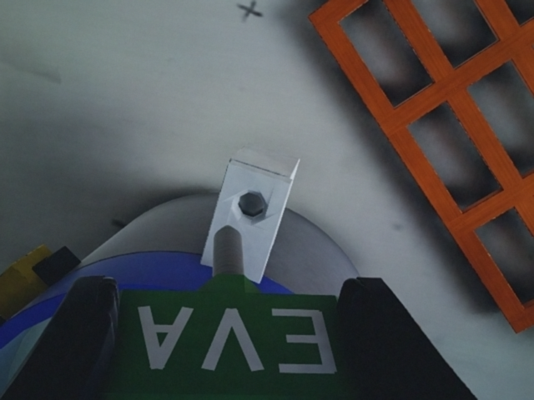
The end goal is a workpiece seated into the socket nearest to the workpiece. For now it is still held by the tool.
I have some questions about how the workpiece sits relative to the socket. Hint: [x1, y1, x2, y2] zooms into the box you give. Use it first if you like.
[100, 130, 310, 340]
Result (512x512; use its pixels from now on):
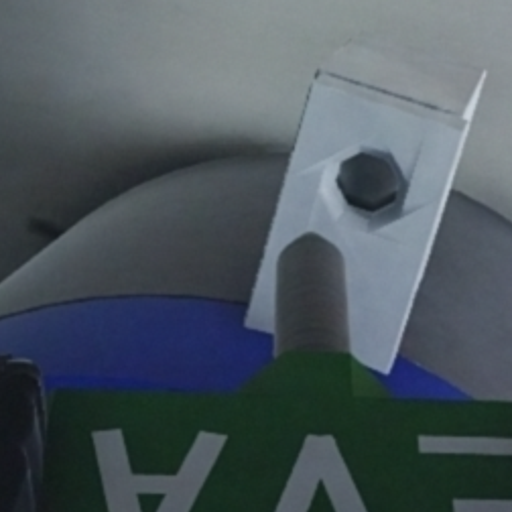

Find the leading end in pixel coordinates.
(310,241)

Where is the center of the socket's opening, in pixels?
(362,188)

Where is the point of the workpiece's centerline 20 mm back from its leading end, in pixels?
(312,362)

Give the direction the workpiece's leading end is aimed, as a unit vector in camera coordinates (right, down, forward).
[-0.07, -0.42, 0.91]

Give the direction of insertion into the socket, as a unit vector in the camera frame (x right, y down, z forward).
[0.14, -0.24, 0.96]

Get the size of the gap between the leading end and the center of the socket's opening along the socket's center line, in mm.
35

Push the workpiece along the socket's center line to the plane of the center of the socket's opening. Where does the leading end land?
(374,149)

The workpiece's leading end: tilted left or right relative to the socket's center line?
left

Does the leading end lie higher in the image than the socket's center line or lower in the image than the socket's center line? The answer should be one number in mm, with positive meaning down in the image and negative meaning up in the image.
-5

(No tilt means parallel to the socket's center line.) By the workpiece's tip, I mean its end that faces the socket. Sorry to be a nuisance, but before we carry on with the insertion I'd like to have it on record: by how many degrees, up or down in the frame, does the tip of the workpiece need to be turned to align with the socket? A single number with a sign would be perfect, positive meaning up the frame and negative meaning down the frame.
-10°
